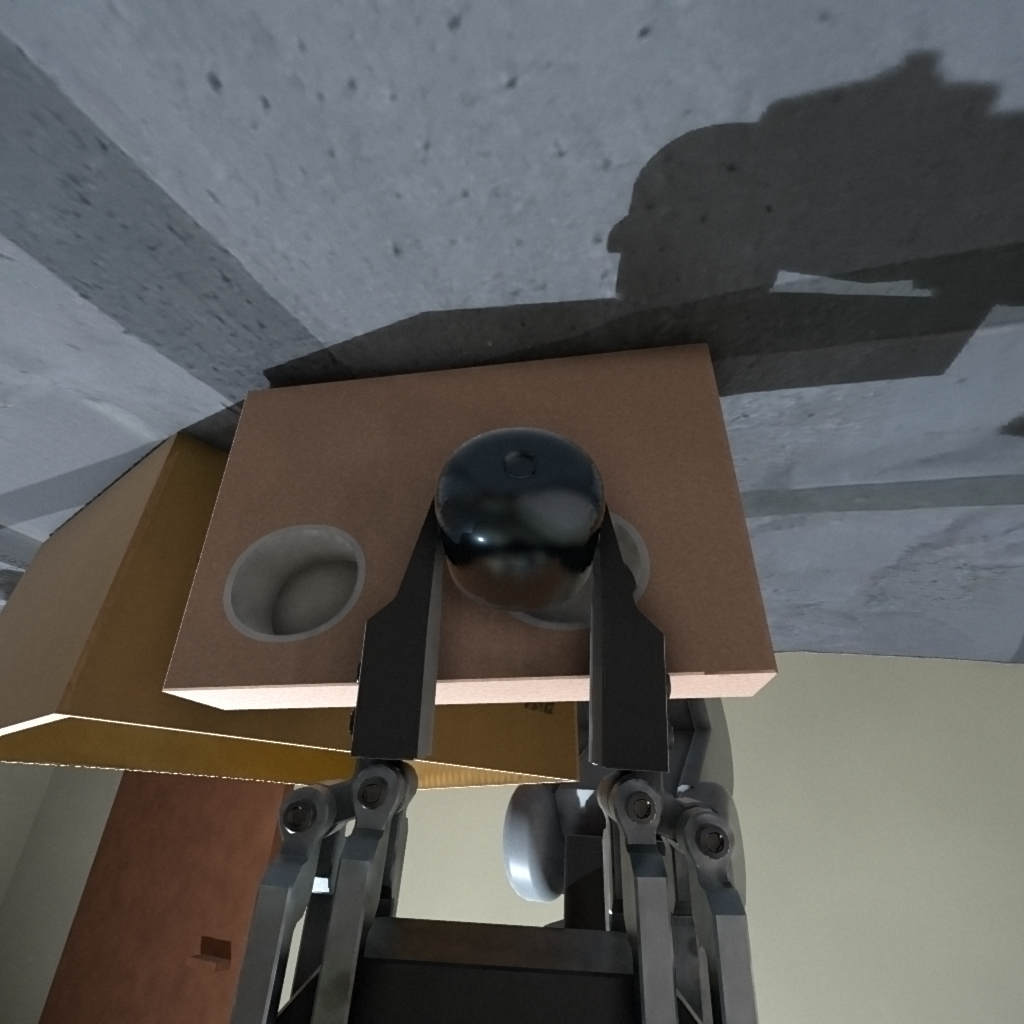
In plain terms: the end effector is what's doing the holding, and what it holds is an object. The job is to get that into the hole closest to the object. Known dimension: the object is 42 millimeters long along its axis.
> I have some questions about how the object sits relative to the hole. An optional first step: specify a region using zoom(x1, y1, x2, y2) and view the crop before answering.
zoom(340, 400, 690, 750)
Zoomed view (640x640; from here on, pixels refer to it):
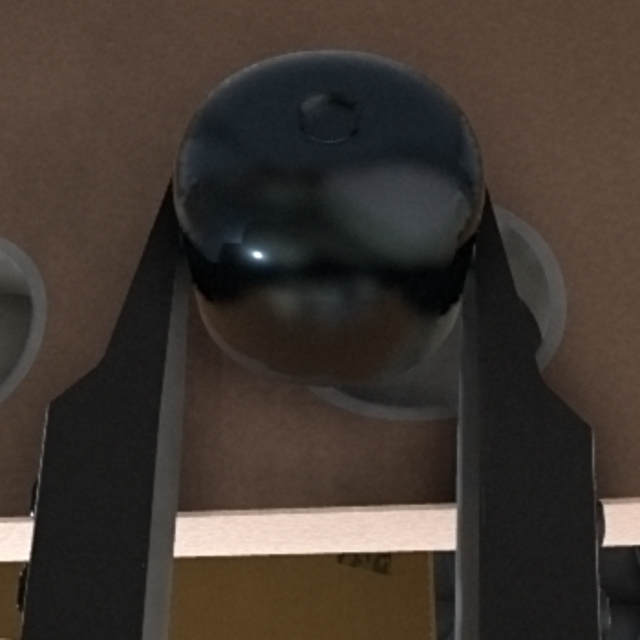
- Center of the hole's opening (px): x=417, y=301
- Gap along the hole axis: 7.7 mm
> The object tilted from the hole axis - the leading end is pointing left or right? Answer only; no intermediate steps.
Left
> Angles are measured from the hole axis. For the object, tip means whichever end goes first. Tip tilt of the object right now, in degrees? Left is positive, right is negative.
+8.1°
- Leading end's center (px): x=328, y=282
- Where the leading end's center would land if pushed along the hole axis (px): x=336, y=303
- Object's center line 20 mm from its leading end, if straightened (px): x=306, y=217
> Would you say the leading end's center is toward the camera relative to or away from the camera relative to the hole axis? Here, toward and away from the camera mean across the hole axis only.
Away
